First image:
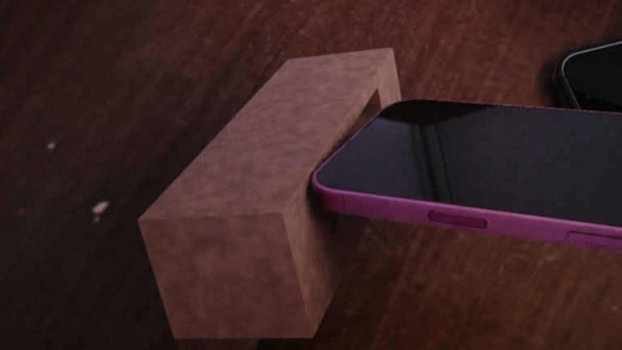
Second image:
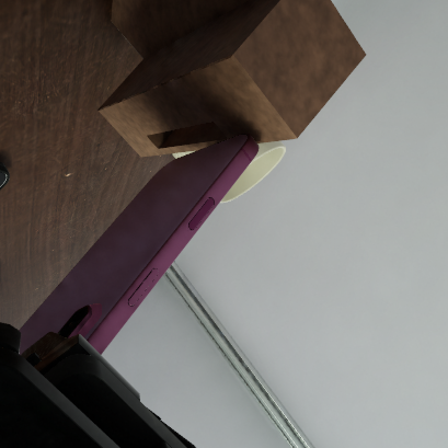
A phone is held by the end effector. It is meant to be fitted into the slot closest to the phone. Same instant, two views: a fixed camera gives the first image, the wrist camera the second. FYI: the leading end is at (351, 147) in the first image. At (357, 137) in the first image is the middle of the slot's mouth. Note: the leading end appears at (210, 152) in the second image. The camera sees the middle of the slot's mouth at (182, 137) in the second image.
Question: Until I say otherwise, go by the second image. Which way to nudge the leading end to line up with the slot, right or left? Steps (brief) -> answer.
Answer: Leading end at (210, 152), slot at (182, 137)
Gap along the axis ≈ 6.1 mm
Pushed straight in, it lands at (218, 143)
Its miss has a component of 31.5 px right
Scale that way ≈ 1.9 px/mm
Offset = 31.5 / 1.9 = 16.6 mm
=> left
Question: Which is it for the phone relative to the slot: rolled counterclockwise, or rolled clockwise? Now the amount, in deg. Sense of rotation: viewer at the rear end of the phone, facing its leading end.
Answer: counterclockwise, 2°
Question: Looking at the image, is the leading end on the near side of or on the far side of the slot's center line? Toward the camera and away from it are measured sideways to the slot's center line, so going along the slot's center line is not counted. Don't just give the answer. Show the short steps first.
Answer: The second image: leading end at (210, 152), slot at (182, 137)
The first image: leading end at (351, 147), slot at (357, 137)
Let g be the gap along the axis, d the offset away from the second image's camera, and s the offset to the right in the second image
s ≈ 16.6 mm
In the second image it looks -3.7 mm out along the axis: 0.92 g + 0.39 d - 0.01 s = -3.7
In the first image it looks 3.2 mm across the axis (down is positive): -0.67 d - 0.74 s = 3.2
Solving: g = 6.0 mm, d = -23.1 mm
=> near side
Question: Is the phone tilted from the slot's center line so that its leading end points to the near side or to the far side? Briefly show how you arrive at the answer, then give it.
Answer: If it were straight, the phone would be seen about 66° from end-on
It's seen about 52° from end-on
Its rear end leans 66 - 52 = 14° to the near side, so its leading end points to the far side
=> far side
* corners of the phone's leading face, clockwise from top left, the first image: (307, 175), (386, 102), (388, 122), (311, 197)
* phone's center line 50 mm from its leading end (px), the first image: (492, 162)
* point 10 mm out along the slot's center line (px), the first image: (383, 134)
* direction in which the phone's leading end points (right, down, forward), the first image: [-0.86, -0.11, 0.50]
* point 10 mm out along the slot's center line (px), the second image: (170, 150)
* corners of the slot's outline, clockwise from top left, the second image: (146, 135), (213, 121), (228, 138), (158, 148)
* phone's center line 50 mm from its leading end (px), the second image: (154, 220)
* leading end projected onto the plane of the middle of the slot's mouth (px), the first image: (334, 148)
